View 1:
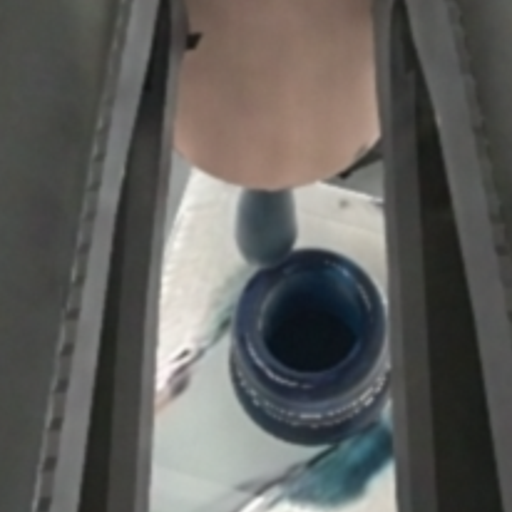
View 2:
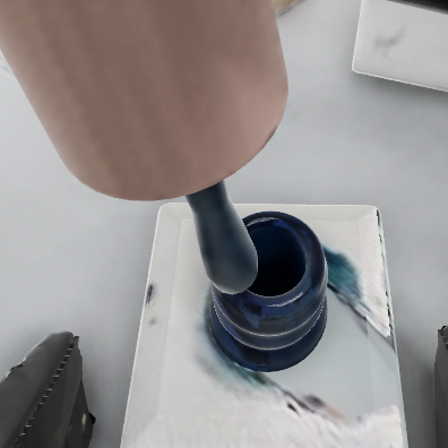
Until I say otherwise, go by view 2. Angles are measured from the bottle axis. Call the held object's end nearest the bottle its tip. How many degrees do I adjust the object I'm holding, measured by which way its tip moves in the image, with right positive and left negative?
-9°
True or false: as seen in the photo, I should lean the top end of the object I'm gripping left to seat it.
False
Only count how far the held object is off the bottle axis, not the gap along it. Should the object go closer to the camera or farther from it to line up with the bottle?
Farther
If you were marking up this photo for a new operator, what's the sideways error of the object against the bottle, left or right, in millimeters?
Left, 3.3 mm
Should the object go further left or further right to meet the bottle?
right
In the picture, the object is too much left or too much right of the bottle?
Too much left
